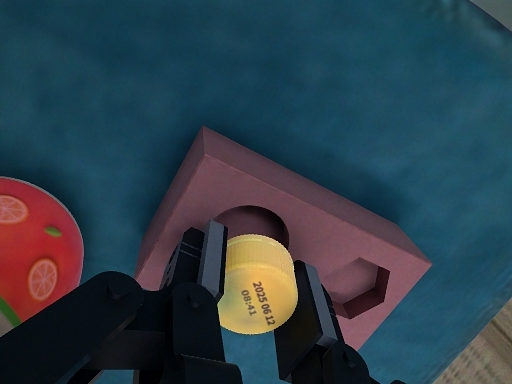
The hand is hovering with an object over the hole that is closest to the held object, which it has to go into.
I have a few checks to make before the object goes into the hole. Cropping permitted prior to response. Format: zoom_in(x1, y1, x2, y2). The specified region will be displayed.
zoom_in(170, 150, 320, 300)
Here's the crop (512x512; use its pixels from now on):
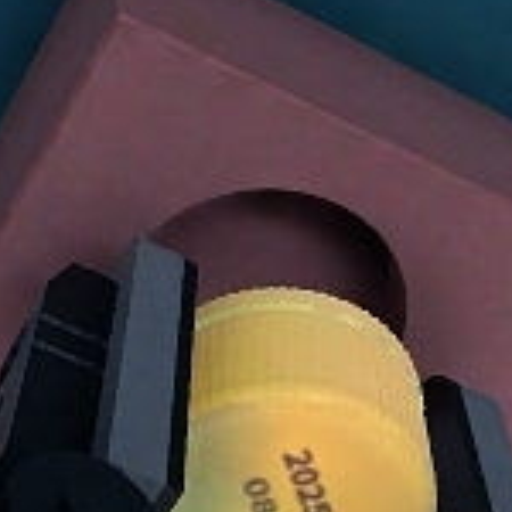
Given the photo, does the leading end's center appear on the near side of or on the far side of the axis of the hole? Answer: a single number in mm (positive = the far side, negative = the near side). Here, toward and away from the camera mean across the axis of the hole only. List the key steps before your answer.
Leading end at (275, 409), hole at (258, 323)
Gap along the axis ≈ 12.9 mm
Pushed straight in, it lands at (260, 339)
Its miss has a component of 16.1 px to the far side
Scale that way ≈ 7.28 px/mm
Offset = 16.1 / 7.28 = 2.2 mm
So: +2.2
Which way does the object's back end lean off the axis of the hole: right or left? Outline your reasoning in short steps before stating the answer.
Leading end at (275, 409)
10 mm back along its center line: (278, 473)
If it were straight, that would be at (288, 471)
The difference has a component of 10.5 px left
At about 10.16 px/mm, that's 10.5 / 10.16 = 1.0 mm
Its back end leans asin(1.0 / 10) = 6° that way, so its leading end points right
So: left
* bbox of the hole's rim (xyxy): [105, 189, 407, 445]
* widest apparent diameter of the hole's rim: 305 px
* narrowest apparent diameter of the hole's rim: 252 px
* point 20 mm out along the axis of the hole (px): (282, 435)
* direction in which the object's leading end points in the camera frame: [-0.04, -0.45, 0.89]
